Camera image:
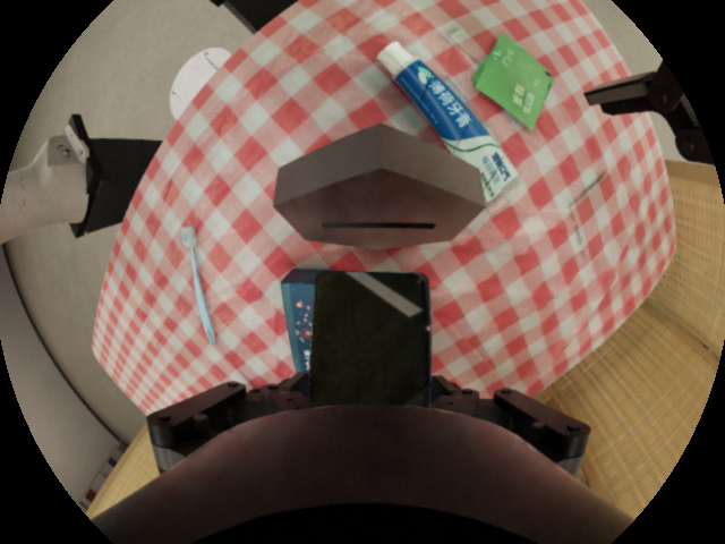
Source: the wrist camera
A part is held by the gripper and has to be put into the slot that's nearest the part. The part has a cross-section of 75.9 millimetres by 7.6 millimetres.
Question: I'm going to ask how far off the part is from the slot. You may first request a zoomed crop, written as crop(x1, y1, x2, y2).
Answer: crop(190, 140, 490, 440)
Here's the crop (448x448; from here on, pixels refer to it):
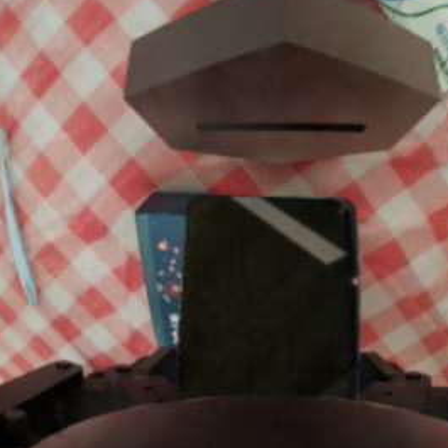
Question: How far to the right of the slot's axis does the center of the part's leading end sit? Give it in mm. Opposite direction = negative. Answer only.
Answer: -5
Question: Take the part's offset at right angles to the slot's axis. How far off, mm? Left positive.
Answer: 5 mm
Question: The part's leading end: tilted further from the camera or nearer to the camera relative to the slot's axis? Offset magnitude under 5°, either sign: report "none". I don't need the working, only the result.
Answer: Further
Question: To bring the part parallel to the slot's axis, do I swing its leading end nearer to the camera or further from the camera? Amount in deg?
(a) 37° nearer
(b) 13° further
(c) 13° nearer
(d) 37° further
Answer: c
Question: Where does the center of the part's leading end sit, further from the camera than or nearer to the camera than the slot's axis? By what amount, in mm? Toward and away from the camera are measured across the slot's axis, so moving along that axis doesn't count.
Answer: Can't tell exactly from this view: somewhere between 9 mm nearer and 2 mm further. I'd look again from closer, or from another side.
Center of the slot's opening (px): x=282, y=127
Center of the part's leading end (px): x=271, y=197
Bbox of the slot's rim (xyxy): [195, 123, 368, 132]
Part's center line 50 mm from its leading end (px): x=269, y=311
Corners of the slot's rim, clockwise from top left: x=195, y=123, x=368, y=124, x=363, y=132, x=199, y=131
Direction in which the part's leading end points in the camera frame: [0.03, -0.93, 0.37]
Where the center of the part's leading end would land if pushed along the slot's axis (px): x=271, y=127
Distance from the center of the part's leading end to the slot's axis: 5 mm
